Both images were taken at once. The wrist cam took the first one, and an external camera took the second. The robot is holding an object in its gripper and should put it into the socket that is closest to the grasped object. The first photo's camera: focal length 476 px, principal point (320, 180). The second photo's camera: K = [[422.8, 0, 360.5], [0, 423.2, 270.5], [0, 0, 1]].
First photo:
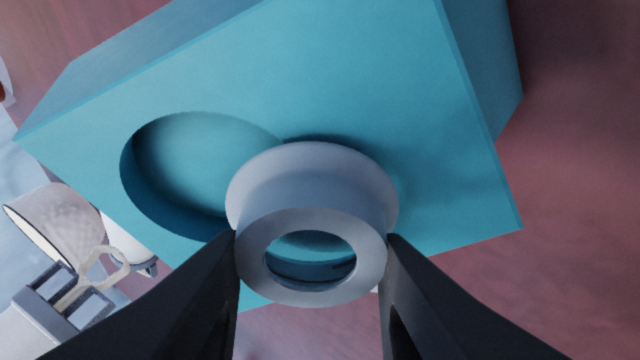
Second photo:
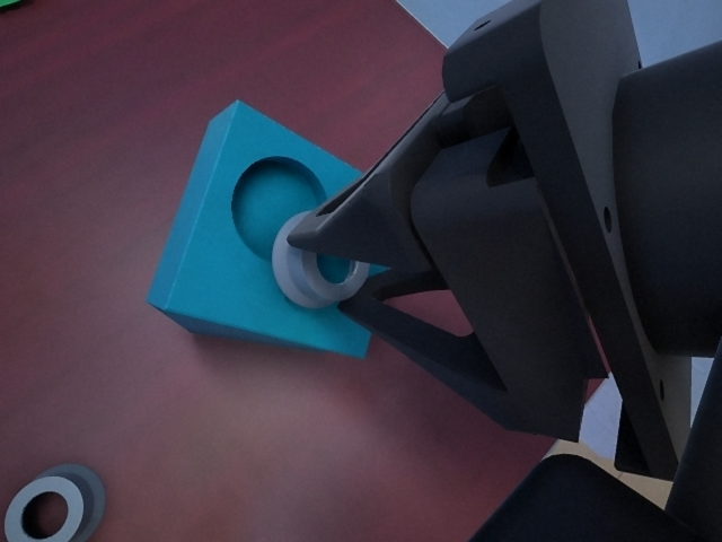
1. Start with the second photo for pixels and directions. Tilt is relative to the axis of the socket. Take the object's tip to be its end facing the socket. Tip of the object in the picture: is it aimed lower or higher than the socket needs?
lower
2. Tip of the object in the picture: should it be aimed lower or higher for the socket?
higher
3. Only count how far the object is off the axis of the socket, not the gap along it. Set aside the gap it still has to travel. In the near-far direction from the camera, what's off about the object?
It's too far from the camera.
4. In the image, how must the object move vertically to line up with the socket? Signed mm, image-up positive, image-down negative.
+19.5 mm
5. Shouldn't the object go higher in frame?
Yes
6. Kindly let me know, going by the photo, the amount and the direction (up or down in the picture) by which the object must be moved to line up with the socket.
Up, 19.5 mm
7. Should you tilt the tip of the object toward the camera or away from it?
away
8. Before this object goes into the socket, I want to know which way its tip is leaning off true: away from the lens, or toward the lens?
Toward the lens
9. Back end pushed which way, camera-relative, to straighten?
Toward the camera.
